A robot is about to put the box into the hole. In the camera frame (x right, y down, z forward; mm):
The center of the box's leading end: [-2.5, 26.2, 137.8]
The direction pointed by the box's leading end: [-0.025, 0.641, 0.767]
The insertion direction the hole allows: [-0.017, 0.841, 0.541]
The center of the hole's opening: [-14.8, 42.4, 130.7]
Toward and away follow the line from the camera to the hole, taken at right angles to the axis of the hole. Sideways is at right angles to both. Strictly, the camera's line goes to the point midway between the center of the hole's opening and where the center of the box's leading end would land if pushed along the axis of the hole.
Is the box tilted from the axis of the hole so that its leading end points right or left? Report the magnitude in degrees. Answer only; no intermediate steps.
1° right

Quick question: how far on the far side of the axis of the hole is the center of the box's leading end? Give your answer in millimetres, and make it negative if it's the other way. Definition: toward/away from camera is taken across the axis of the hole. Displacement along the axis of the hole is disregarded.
13.8

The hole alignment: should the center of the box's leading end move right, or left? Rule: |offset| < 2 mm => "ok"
Left

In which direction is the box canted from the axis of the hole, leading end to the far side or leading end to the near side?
Far side
